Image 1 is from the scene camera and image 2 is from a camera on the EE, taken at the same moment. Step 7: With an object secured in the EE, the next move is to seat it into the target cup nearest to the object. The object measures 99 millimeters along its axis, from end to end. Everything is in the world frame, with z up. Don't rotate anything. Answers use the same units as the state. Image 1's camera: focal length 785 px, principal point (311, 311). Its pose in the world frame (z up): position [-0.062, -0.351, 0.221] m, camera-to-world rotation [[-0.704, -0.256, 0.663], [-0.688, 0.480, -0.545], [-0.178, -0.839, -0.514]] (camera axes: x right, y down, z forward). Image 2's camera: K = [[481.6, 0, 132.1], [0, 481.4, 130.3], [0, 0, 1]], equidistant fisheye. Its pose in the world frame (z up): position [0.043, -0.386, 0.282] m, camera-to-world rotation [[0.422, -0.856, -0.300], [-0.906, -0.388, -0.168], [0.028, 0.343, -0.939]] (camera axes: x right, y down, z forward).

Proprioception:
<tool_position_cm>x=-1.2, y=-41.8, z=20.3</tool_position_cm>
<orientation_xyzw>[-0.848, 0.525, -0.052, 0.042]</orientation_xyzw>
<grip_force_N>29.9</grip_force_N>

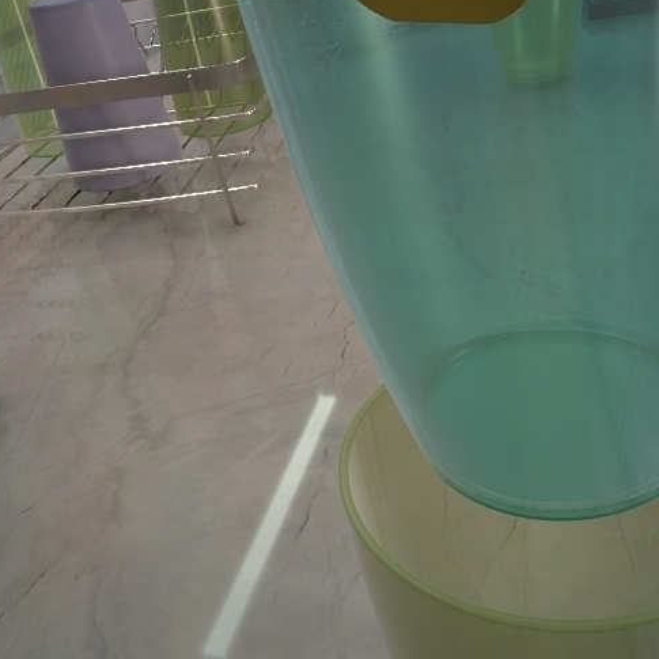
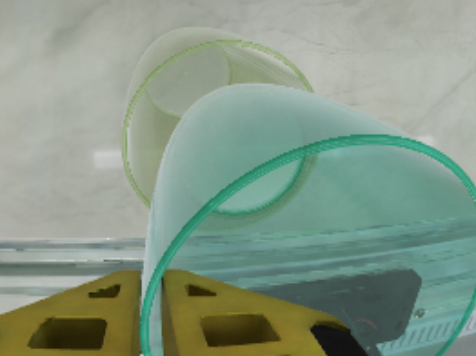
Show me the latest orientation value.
[-0.848, 0.525, -0.052, 0.042]
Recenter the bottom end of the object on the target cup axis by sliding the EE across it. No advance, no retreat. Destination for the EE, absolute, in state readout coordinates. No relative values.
x=-1.3, y=-41.3, z=20.3
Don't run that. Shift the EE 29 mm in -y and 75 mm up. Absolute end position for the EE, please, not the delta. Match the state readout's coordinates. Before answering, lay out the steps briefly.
Now at x=-1.2, y=-41.8, z=20.3
Move by x=0.0, y=-2.9, z=7.5
x: -1.2 + 0.0 = -1.2
y: -41.8 - 2.9 = -44.7
z: 20.3 + 7.5 = 27.8
So: x=-1.2, y=-44.7, z=27.8
